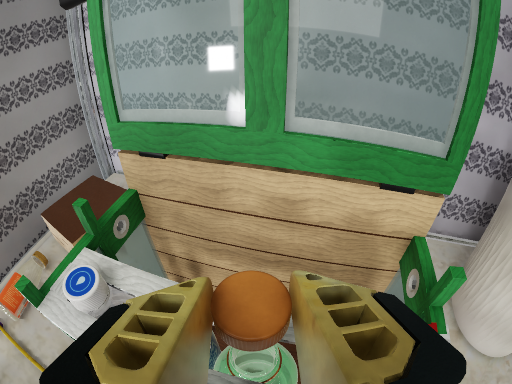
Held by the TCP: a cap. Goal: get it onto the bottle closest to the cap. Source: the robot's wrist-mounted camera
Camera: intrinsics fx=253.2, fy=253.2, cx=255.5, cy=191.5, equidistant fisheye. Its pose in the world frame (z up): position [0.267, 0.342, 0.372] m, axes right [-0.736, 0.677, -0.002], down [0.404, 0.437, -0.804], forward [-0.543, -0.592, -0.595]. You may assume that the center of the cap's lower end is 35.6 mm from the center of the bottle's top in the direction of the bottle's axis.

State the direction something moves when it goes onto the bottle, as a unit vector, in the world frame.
[0.00, 0.00, -1.00]

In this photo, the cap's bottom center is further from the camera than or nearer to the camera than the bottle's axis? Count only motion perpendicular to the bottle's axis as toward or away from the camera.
further

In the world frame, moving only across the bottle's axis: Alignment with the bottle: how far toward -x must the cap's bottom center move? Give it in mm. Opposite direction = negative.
-2.8

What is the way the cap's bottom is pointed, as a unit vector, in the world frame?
[-0.02, -0.02, -1.00]

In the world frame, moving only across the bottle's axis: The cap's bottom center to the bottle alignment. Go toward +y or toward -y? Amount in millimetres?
+y, 3.8 mm

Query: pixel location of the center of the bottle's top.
(253, 352)

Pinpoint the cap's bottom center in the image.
(251, 316)

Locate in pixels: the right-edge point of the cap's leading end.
(289, 314)

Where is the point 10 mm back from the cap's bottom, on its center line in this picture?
(251, 305)

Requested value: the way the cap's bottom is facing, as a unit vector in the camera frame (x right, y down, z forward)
[0.00, 0.79, 0.62]

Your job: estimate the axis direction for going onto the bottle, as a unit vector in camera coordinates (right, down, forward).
[0.00, 0.80, 0.60]

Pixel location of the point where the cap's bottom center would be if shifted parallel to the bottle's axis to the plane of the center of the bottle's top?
(252, 344)
